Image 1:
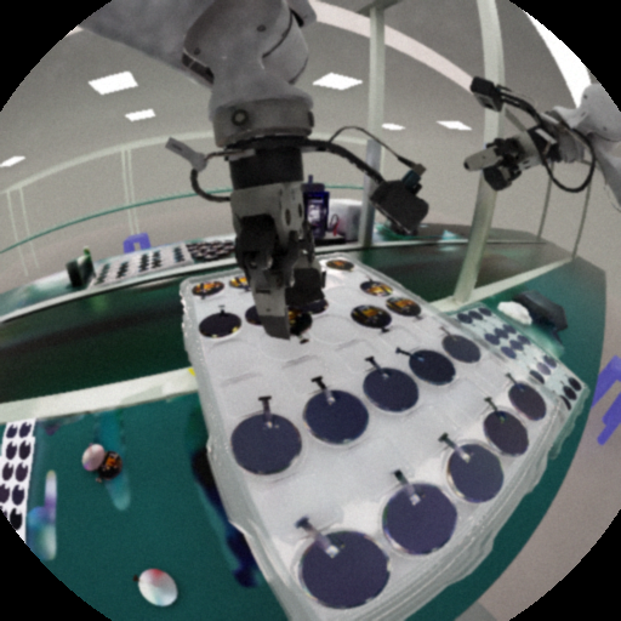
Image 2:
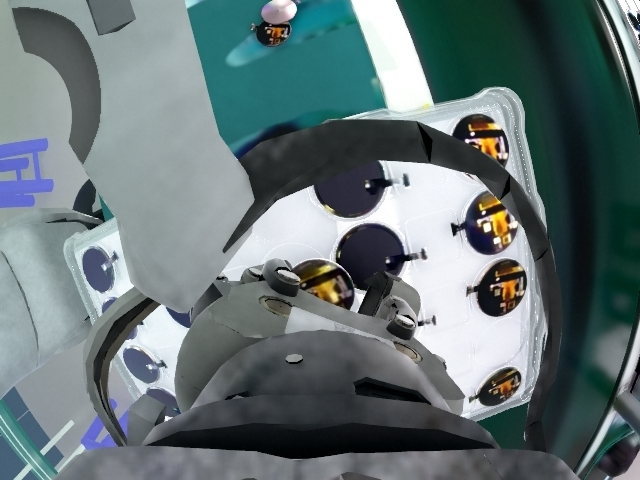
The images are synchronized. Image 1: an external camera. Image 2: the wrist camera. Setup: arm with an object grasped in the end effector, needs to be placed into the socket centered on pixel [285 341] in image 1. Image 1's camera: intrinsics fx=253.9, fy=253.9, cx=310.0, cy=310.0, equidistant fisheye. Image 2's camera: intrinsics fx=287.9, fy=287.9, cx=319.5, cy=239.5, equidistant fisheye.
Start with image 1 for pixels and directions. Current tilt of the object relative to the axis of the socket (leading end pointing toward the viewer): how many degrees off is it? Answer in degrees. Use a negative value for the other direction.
-1.4

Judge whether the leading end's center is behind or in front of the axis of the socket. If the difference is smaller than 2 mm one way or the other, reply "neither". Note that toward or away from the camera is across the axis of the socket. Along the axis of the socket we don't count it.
behind

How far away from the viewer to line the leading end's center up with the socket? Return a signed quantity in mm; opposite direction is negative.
-17
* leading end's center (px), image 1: (288, 322)
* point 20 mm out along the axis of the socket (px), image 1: (284, 323)
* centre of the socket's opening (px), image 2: (294, 279)
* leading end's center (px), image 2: (318, 292)
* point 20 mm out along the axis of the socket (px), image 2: (289, 290)
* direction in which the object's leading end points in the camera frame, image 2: [0.11, -0.23, 0.97]
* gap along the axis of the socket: 9 mm
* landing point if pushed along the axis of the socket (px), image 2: (319, 286)
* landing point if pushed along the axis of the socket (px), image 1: (288, 329)
